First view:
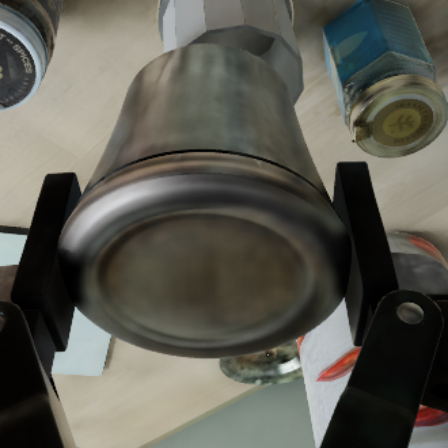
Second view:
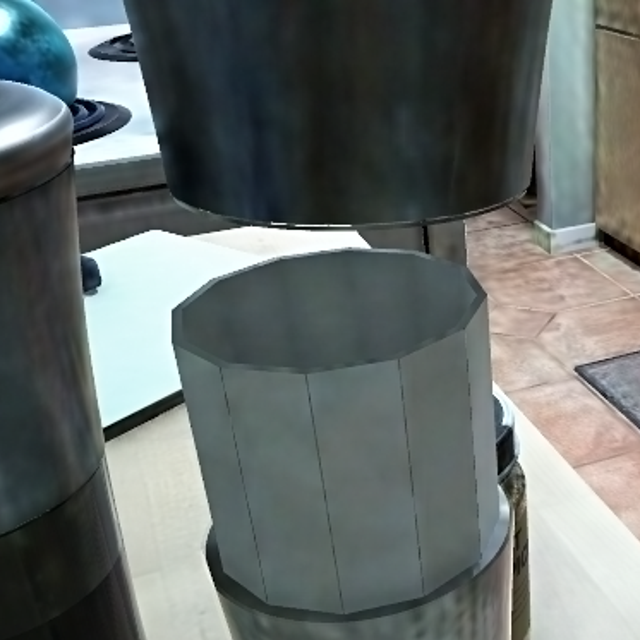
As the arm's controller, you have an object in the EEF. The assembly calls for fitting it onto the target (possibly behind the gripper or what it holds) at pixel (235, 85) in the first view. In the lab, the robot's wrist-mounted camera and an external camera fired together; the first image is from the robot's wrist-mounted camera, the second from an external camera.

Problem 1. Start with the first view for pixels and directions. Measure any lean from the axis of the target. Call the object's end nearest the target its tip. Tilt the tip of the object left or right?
Left
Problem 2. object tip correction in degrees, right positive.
-4
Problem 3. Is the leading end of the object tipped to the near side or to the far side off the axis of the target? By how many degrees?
far side, 2°
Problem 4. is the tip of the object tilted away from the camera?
yes
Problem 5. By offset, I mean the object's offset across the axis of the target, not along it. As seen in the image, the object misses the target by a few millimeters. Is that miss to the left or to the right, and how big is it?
To the left, 9 mm
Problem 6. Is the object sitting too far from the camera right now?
No
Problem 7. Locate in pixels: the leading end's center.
(208, 114)
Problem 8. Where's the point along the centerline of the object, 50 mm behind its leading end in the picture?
(205, 247)
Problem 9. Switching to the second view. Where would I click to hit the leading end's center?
(354, 182)
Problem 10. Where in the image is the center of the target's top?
(329, 302)
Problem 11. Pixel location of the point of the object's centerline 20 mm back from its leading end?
(345, 27)
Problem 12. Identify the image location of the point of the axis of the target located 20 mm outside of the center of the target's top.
(309, 157)
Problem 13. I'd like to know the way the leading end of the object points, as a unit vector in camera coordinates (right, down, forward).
[-0.02, 0.90, 0.44]
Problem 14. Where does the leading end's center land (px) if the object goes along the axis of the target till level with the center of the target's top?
(365, 278)
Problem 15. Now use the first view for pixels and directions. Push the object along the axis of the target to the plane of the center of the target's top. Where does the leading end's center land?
(205, 85)
